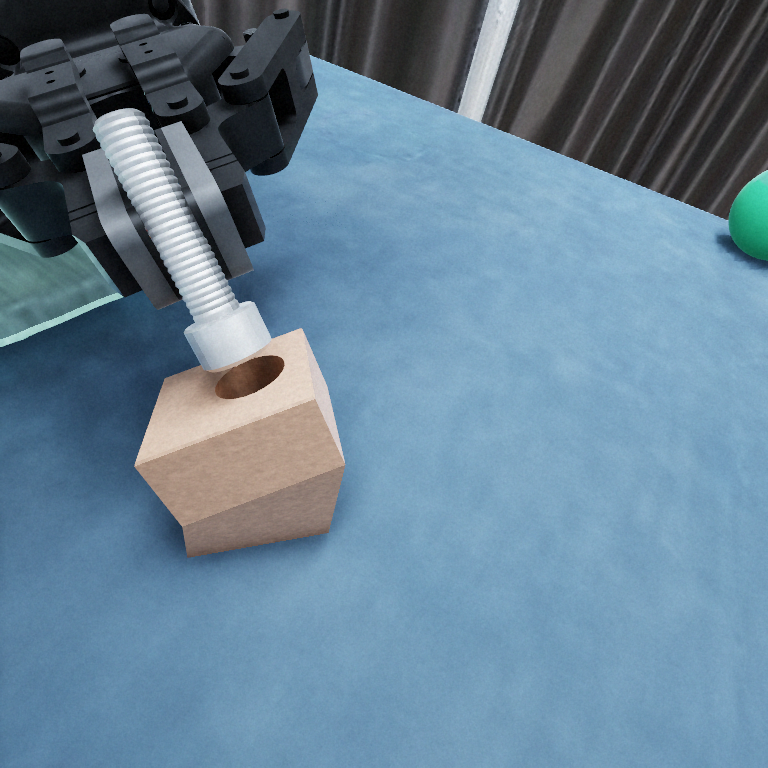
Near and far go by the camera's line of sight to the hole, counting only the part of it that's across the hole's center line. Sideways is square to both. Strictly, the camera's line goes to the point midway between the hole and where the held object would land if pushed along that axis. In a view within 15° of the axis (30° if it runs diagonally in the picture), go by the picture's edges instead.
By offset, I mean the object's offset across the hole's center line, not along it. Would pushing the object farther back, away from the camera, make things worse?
No
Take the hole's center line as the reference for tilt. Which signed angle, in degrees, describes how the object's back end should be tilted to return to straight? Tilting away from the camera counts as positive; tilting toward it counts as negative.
-12°
